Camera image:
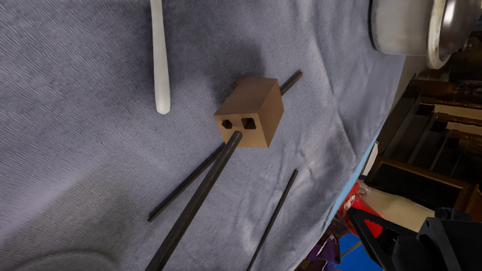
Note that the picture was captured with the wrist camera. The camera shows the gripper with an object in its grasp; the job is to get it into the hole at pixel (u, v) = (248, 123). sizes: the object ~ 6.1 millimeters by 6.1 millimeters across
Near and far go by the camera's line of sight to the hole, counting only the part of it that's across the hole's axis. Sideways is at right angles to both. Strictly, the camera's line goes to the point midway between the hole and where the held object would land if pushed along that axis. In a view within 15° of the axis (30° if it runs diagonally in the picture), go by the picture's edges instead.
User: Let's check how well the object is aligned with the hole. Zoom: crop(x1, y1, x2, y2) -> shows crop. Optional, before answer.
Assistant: crop(200, 80, 300, 180)
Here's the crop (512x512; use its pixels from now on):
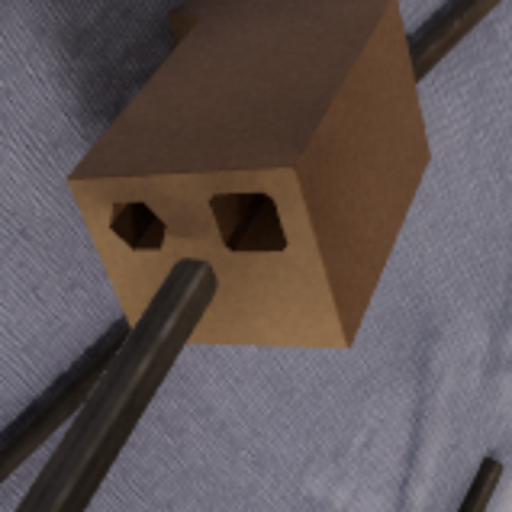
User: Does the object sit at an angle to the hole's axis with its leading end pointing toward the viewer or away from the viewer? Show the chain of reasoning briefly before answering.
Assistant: Leading end at (201, 268)
30 mm back along its center line: (106, 420)
If it were straight, that would be at (115, 407)
The difference has a component of 17.3 px away from the viewer
At about 4.36 px/mm, that's 17.3 / 4.36 = 4.0 mm
Its tail end leans asin(4.0 / 30) = 8° that way, so its leading end points toward the viewer
Final answer: toward
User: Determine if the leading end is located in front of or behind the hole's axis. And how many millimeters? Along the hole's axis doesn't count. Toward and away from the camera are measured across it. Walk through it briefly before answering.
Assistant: Leading end at (201, 268), hole at (248, 223)
Gap along the axis ≈ 6.4 mm
Pushed straight in, it lands at (217, 243)
Its miss has a component of 33.2 px away from the viewer
Scale that way ≈ 4.77 px/mm
Offset = 33.2 / 4.77 = 7.0 mm
Final answer: behind, 7.0 mm
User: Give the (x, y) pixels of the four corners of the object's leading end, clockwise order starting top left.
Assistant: (180, 253), (212, 256), (223, 283), (191, 280)
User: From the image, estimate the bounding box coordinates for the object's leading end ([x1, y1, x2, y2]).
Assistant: [180, 253, 223, 283]
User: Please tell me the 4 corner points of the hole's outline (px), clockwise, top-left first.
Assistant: (206, 194), (271, 191), (290, 251), (226, 252)
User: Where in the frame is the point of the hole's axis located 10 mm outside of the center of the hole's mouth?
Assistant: (224, 263)
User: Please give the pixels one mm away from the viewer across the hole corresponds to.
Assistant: 4.9
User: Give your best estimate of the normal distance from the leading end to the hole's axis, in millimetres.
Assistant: 7.4 mm
